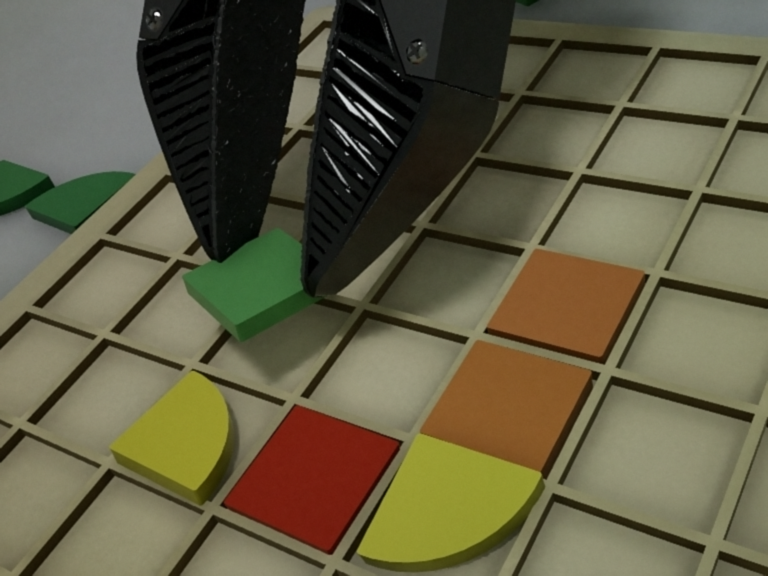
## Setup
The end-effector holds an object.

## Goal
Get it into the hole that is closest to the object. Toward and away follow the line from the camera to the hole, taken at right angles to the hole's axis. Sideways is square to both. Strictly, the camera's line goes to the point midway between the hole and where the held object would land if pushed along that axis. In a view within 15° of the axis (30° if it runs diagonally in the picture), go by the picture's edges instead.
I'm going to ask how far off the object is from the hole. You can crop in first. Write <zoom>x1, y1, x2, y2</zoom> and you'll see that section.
<zoom>150, 180, 410, 440</zoom>
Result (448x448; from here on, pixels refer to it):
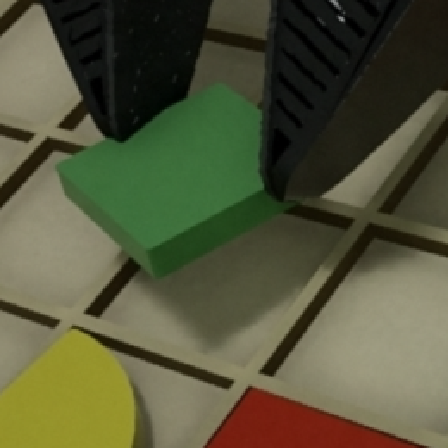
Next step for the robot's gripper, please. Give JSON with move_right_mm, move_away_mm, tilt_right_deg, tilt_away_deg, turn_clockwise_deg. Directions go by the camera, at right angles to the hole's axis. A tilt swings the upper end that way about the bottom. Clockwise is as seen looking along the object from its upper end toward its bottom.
{"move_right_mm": -1.1, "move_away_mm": -1.8, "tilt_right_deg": -7, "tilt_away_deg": -5, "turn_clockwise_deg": -21}
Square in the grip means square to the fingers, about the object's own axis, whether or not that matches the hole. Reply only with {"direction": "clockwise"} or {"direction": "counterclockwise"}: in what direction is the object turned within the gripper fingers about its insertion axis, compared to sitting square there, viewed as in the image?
{"direction": "clockwise"}
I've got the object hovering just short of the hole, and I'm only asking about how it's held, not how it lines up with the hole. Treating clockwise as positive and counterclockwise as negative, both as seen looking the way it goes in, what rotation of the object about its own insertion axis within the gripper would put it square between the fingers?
-18°
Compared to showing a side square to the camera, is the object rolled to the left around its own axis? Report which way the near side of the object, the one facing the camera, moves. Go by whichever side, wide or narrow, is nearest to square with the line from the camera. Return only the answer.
No
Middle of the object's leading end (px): x=194, y=189
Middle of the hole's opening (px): x=219, y=266
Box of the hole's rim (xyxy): [81, 175, 357, 369]
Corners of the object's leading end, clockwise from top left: x=63, y=193, x=227, y=110, x=331, y=185, x=157, y=280
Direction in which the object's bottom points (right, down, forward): [0.15, 0.80, 0.58]
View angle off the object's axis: 56 deg
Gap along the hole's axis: 12.8 mm
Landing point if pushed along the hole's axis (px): x=223, y=254
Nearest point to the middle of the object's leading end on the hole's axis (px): x=190, y=201
